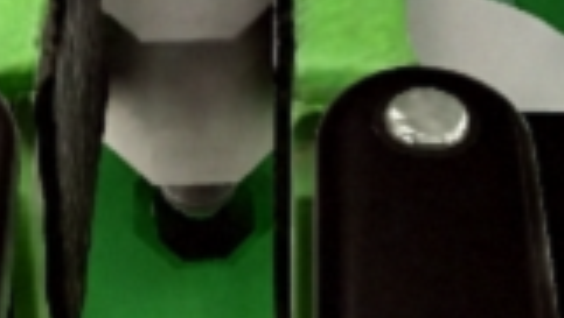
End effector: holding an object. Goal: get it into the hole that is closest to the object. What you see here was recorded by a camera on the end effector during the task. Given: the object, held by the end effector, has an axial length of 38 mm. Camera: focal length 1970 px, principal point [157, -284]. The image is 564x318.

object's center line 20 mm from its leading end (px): [193, 78]
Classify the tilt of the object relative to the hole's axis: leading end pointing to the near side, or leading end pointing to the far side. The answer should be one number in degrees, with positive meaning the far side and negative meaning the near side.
+1
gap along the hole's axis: 0.8 mm
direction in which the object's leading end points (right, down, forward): [0.04, 0.67, 0.74]
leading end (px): [200, 200]
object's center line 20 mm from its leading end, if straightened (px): [184, 74]
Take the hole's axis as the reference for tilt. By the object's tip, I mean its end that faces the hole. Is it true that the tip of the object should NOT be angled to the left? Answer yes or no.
yes
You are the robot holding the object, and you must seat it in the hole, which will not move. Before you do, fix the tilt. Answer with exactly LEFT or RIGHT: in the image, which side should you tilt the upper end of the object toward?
LEFT
